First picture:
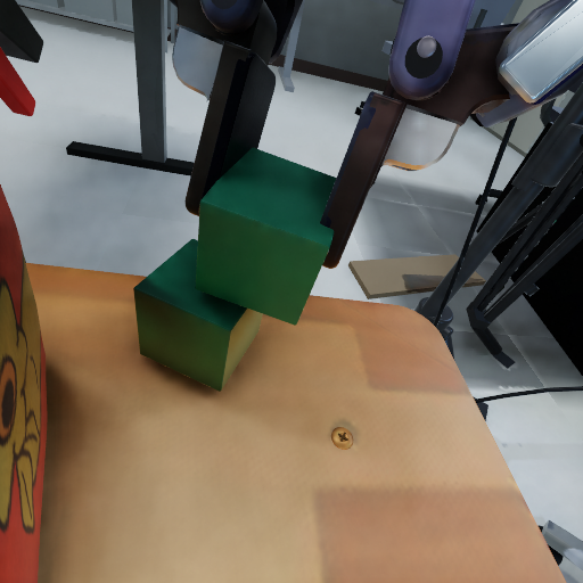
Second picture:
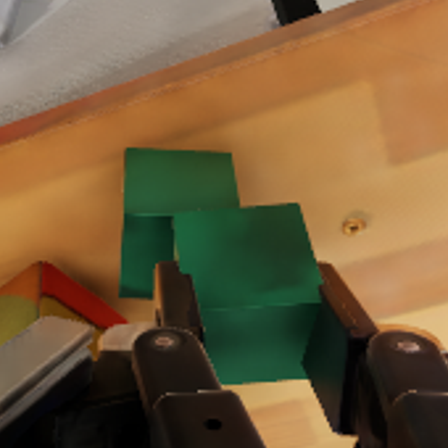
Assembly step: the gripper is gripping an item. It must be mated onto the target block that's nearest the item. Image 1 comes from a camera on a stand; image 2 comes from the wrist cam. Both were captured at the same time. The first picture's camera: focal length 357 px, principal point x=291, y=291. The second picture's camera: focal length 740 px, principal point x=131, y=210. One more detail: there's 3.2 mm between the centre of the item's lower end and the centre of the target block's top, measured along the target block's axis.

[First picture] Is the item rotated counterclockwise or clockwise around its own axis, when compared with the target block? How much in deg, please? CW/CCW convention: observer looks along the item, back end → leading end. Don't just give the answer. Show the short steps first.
Across its leading end, its midline runs from x=215, y=256 to x=307, y=289
Matched to the target block, that would run from x=218, y=252 to x=306, y=293
So it's rolled about 7° counterclockwise
So: 7° counterclockwise

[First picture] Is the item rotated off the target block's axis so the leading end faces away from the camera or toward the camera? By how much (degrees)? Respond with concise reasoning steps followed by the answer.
If it were straight, the item would be seen about 51° from end-on
It's seen about 44° from end-on
Its back end leans 51 - 44 = 7° toward the camera, so its leading end points away from the camera
So: 7° away

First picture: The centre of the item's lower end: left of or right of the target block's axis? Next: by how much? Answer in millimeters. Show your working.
Leading end at x=261, y=272, target block at x=209, y=278
Gap along the axis ≈ 3.2 mm
Pushed straight on, it lands at x=260, y=280
Its miss has a component of 50.7 px right
Scale that way ≈ 3.4 px/mm
Offset = 50.7 / 3.4 = 14.9 mm
So: 14.9 mm right

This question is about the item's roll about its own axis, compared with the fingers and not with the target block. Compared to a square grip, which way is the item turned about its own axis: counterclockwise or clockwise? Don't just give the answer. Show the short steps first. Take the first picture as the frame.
Across its leading end, its midline runs from x=215, y=256 to x=307, y=289
Square in the fingers, that would run from x=217, y=253 to x=306, y=292
So it's rolled about 6° counterclockwise
So: Counterclockwise

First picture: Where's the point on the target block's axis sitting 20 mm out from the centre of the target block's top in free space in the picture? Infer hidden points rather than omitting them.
x=214, y=219

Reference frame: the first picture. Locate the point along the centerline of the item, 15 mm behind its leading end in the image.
x=271, y=235

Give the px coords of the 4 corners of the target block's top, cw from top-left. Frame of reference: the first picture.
x=131, y=287, x=192, y=237, x=274, y=271, x=230, y=331

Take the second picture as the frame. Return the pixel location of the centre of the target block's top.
x=178, y=261

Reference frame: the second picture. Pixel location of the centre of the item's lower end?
x=234, y=248

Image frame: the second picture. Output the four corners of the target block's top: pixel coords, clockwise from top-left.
x=122, y=213, x=244, y=218, x=228, y=304, x=118, y=299

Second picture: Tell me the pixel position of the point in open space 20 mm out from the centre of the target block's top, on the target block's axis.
x=181, y=319

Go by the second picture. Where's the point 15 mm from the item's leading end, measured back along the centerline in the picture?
x=243, y=296

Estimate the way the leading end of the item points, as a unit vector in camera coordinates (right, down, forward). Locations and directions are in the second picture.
[-0.04, -0.71, 0.71]

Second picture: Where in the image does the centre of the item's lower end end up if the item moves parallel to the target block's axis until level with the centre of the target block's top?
x=233, y=240

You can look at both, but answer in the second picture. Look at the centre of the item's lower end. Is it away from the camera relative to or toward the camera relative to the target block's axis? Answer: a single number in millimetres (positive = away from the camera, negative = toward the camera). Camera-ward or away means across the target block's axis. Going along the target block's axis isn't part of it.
-5.3

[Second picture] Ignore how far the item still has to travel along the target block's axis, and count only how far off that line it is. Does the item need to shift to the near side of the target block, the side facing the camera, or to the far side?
far
